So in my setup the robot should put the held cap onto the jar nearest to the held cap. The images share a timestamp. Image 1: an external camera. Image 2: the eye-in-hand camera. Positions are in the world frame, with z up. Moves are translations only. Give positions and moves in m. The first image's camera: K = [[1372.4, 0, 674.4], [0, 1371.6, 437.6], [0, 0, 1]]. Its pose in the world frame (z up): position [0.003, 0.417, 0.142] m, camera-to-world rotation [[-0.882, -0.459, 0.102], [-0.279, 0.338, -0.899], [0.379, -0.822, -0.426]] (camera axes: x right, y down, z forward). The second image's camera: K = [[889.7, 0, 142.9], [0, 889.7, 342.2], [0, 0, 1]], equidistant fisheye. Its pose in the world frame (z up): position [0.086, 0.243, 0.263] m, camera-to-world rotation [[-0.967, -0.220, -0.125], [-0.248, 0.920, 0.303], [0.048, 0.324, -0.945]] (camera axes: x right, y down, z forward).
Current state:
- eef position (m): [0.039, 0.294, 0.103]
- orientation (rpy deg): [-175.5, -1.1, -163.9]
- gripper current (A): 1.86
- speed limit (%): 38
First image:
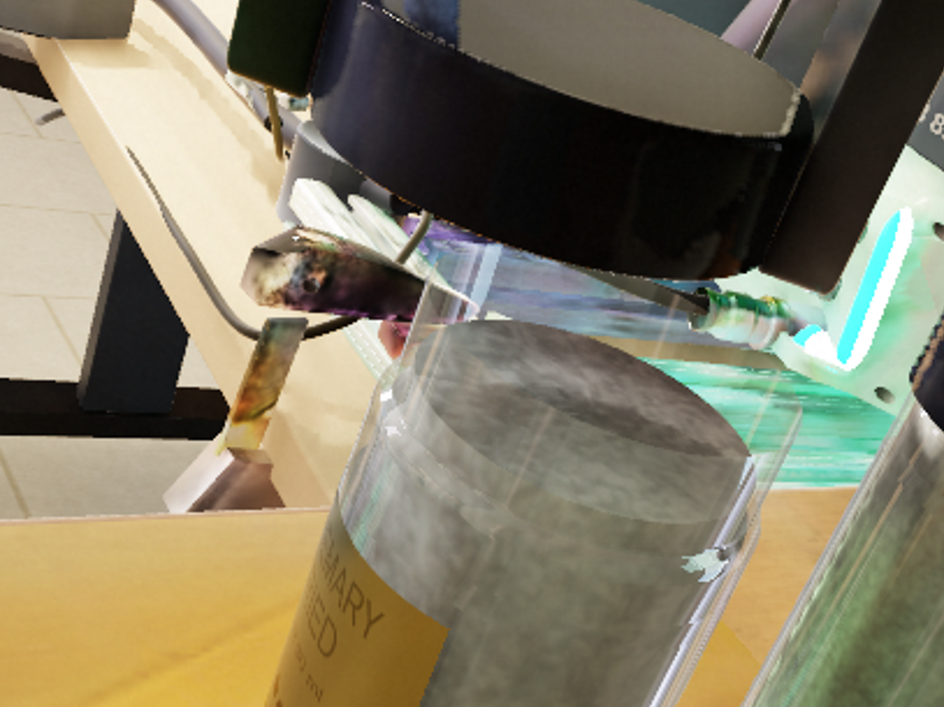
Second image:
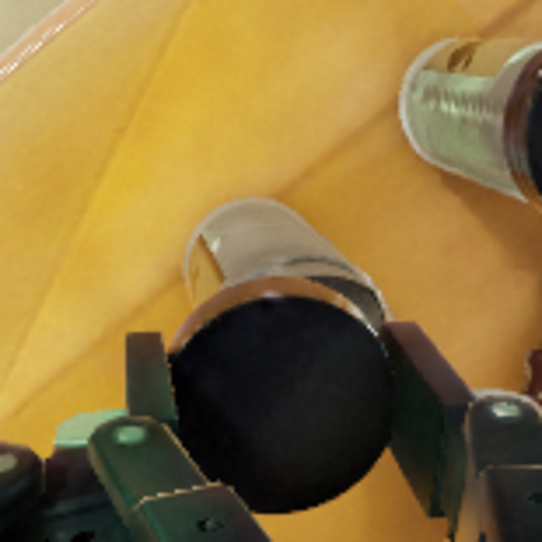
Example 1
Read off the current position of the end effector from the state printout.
[0.039, 0.294, 0.103]
